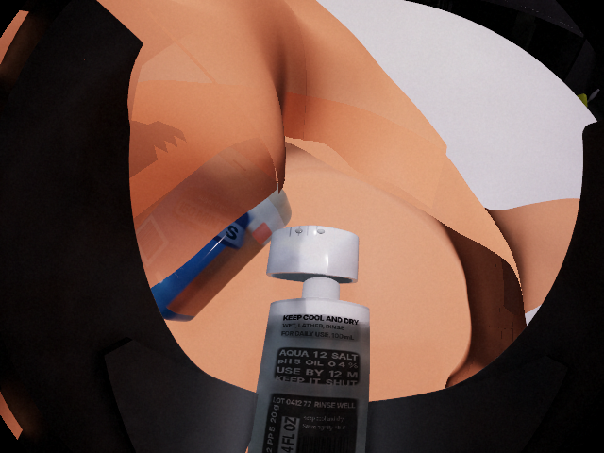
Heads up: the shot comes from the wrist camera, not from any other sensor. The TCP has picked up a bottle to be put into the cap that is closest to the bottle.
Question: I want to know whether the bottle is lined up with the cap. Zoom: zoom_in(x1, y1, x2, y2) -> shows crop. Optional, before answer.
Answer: zoom_in(240, 230, 410, 400)
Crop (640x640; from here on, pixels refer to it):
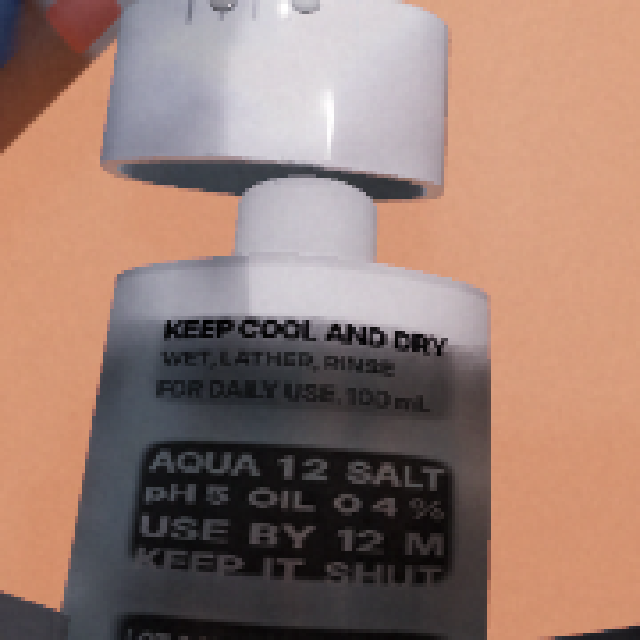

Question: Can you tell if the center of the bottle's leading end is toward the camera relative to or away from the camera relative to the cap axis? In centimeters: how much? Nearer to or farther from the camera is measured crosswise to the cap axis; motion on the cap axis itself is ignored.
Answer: Hard to tell from this view: probably between 0.50 cm toward and 0.70 cm away. I'd look again from closer, or from another side.

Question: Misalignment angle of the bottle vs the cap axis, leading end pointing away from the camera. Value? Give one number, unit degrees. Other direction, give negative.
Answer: 17

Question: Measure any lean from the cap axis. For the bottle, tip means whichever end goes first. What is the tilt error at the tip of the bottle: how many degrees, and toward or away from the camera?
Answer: 17° away from the camera

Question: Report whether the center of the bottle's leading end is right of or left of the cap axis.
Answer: right

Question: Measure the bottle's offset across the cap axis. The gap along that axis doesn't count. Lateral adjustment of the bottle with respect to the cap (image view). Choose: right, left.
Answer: Left

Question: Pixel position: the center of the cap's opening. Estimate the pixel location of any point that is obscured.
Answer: x=269, y=181

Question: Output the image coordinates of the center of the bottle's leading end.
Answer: x=308, y=208

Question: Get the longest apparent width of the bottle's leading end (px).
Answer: 140 px

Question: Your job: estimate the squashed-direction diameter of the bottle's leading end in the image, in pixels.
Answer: 61 px

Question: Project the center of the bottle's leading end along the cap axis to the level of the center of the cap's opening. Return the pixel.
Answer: x=310, y=181

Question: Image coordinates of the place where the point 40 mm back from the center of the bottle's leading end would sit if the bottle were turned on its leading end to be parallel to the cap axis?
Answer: x=278, y=518

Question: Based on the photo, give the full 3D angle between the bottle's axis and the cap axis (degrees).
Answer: 17 degrees

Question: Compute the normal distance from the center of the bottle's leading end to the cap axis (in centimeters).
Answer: 0.56 cm
